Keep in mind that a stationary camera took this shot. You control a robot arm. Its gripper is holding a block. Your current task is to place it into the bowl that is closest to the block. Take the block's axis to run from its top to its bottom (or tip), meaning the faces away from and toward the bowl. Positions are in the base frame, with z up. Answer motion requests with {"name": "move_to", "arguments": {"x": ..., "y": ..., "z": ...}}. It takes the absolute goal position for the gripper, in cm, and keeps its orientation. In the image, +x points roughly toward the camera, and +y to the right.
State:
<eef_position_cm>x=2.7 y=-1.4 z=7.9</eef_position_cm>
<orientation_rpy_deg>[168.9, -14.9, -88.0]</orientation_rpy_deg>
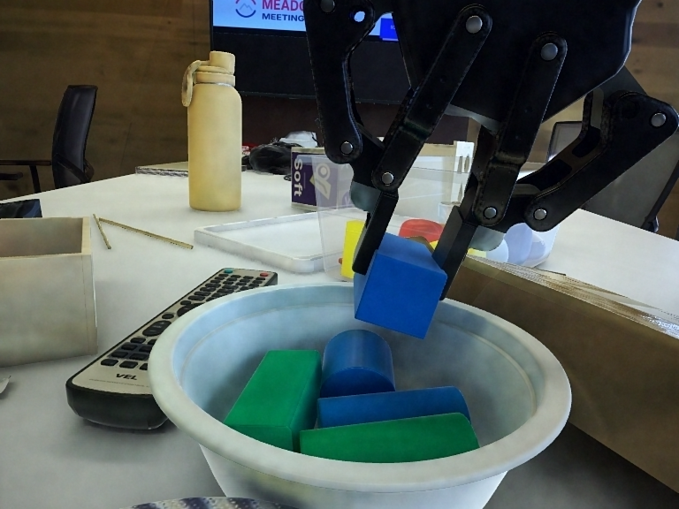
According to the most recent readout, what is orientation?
[168.9, -14.9, -88.0]

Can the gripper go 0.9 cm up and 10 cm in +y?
{"name": "move_to", "arguments": {"x": 2.7, "y": 8.6, "z": 8.8}}
